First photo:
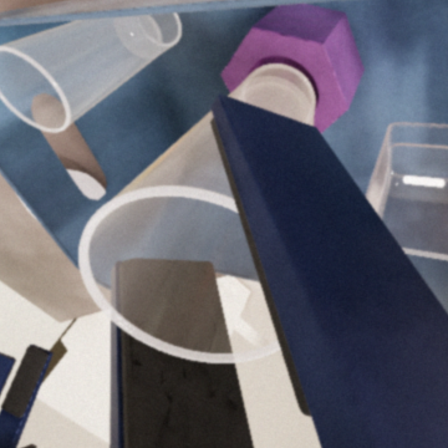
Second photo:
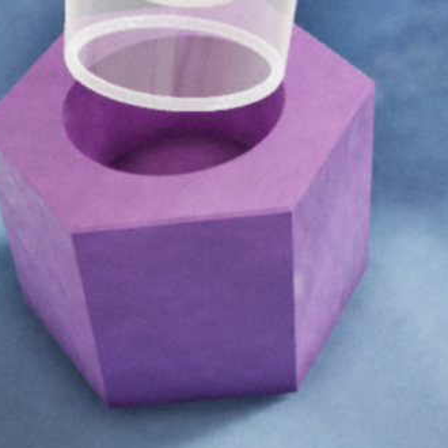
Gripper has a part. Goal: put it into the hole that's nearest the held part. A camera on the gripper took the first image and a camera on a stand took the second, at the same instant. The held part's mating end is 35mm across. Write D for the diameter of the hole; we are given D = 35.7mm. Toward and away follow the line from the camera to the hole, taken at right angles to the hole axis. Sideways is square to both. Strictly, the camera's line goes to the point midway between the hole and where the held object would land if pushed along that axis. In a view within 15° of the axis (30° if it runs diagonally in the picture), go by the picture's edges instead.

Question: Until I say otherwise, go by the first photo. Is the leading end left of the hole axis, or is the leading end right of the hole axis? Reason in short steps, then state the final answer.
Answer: Leading end at (278, 100), hole at (281, 91)
Gap along the axis ≈ 6.8 mm
Pushed straight in, it lands at (283, 92)
Its miss has a component of 1.9 px right
Scale that way ≈ 2.16 px/mm
Offset = 1.9 / 2.16 = 0.9 mm
Answer: right

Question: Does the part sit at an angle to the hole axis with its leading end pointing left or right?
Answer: left

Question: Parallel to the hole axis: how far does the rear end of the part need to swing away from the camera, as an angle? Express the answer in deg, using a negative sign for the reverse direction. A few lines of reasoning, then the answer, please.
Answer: If it were straight, the part would be seen about 37° from end-on
It's seen about 22° from end-on
Its rear end leans 37 - 22 = 15° toward the camera, so its leading end points away from the camera
Answer: 15
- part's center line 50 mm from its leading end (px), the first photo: (254, 152)
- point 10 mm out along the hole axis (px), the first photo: (273, 102)
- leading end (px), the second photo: (173, 66)
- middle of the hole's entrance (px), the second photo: (172, 101)
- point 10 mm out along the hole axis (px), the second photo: (166, 49)
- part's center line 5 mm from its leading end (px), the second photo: (176, 35)
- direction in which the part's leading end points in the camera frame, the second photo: [-0.06, 0.81, 0.58]
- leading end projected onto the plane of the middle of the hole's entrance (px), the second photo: (177, 101)

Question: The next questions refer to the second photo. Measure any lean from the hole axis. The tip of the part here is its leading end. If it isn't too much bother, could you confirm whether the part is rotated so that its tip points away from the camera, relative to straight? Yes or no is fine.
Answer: No

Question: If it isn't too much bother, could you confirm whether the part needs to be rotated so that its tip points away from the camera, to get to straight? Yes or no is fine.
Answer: Yes
